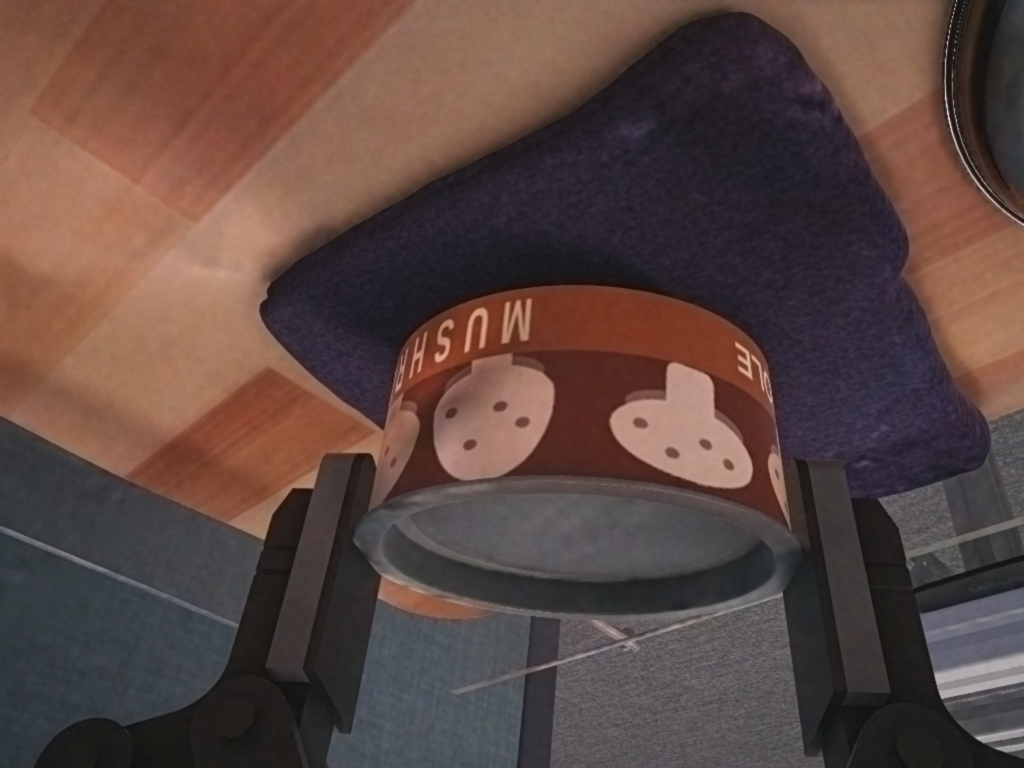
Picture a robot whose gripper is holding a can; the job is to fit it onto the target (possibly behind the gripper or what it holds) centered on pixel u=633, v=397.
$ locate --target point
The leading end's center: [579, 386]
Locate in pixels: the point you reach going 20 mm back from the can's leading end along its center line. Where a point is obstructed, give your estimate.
[575, 499]
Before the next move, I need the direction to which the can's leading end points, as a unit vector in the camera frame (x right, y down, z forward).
[0.07, -0.88, 0.47]
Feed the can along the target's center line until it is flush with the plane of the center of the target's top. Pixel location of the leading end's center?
[581, 348]
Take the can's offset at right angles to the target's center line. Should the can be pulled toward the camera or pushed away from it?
pushed
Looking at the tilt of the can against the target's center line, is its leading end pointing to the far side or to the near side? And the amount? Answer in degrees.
12 degrees to the near side
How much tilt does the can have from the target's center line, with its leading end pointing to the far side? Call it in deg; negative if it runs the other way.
-12
